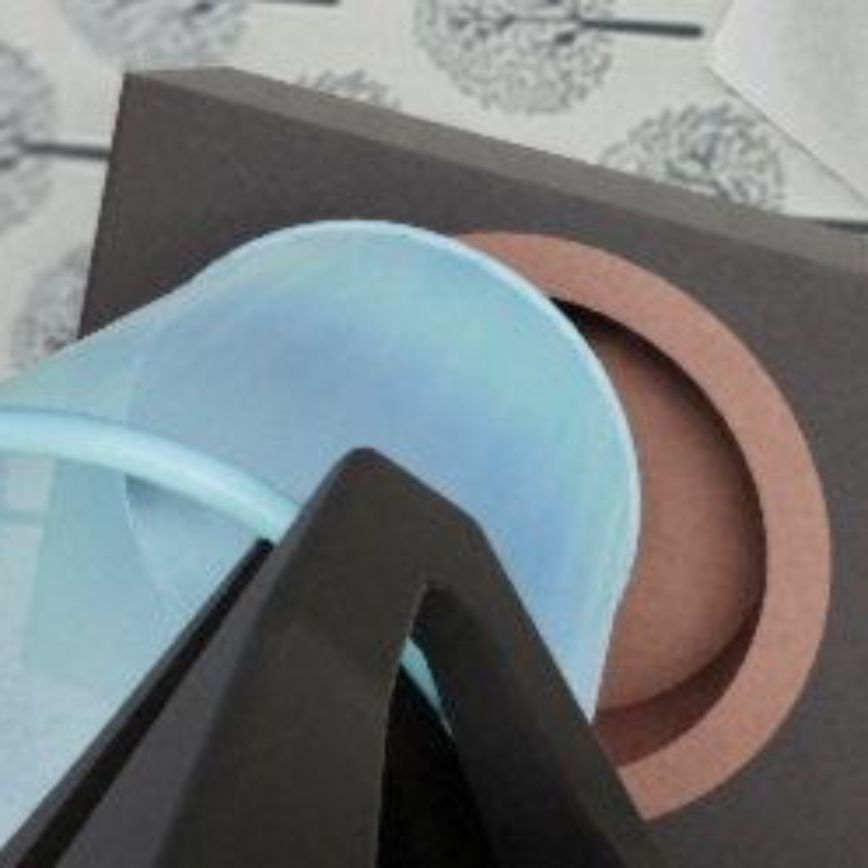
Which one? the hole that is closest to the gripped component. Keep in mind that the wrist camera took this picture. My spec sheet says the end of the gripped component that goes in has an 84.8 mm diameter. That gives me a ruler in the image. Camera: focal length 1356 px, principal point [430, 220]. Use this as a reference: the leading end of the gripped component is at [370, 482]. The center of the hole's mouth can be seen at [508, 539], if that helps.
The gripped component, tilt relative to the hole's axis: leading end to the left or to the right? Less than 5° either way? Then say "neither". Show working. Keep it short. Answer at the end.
Leading end at [370, 482]
10 mm back along its center line: [351, 507]
If it were straight, that would be at [347, 502]
The difference has a component of 3.7 px to the right
At about 6.24 px/mm, that's 3.7 / 6.24 = 0.6 mm
Its back end leans asin(0.6 / 10) = 3° that way, so its leading end points to the left
So: neither
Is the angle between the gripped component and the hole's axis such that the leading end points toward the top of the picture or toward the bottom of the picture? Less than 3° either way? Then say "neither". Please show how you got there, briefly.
Leading end at [370, 482]
10 mm back along its center line: [351, 507]
If it were straight, that would be at [347, 502]
The difference has a component of 4.3 px toward the bottom of the picture
At about 6.38 px/mm, that's 4.3 / 6.38 = 0.7 mm
Its back end leans asin(0.7 / 10) = 4° that way, so its leading end points toward the top of the picture
So: Up
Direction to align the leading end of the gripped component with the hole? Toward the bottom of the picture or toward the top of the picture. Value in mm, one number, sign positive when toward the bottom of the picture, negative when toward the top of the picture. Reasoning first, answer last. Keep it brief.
Leading end at [370, 482], hole at [508, 539]
Gap along the axis ≈ 24.1 mm
Pushed straight in, it lands at [417, 439]
Its miss has a component of 90.6 px toward the top of the picture
Scale that way ≈ 5.55 px/mm
Offset = 90.6 / 5.55 = 16.3 mm
So: +16.3
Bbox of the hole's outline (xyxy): [276, 290, 767, 778]
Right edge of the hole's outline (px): [767, 568]
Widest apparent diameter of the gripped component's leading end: 539 px
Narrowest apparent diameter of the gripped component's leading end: 481 px
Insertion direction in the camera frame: [0.30, -0.13, 0.94]
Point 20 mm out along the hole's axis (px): [476, 583]
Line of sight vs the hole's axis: 25°
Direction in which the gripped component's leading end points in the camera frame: [0.24, -0.20, 0.95]
